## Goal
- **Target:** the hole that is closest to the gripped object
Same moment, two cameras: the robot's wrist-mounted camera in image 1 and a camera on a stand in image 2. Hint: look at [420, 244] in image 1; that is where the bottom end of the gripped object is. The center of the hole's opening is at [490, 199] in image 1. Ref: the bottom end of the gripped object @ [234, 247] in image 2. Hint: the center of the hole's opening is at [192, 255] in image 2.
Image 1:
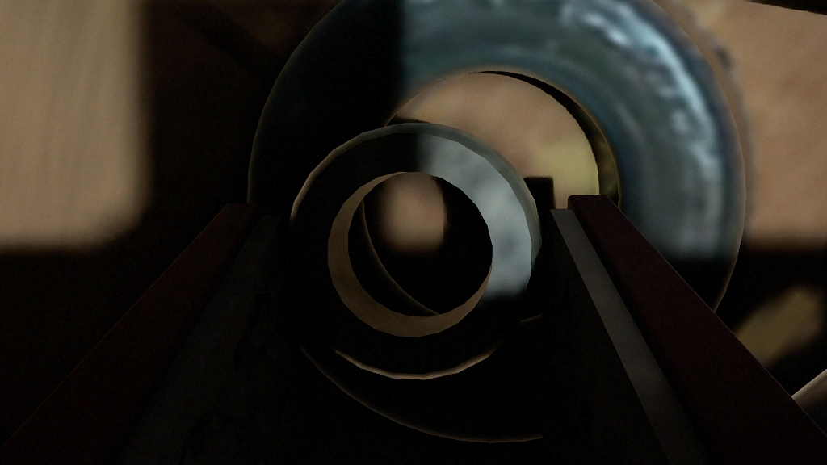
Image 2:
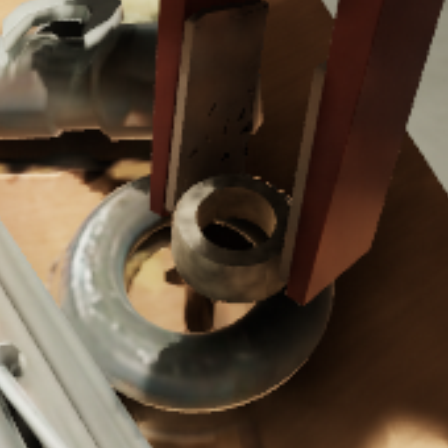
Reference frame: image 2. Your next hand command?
Swing the gripped object's tail end 3.4° left, pivoting on its leading end. Move the gripped object 8 mm left. Then guide it straight in.

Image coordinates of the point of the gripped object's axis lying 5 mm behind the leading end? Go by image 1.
[413, 250]

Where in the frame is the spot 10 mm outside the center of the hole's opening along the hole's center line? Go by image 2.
[188, 220]

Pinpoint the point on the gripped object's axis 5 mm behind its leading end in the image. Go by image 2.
[234, 229]

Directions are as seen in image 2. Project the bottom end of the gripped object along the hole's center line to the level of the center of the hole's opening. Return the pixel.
[234, 260]

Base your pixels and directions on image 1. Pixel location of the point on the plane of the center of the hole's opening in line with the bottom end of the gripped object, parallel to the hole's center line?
[422, 241]
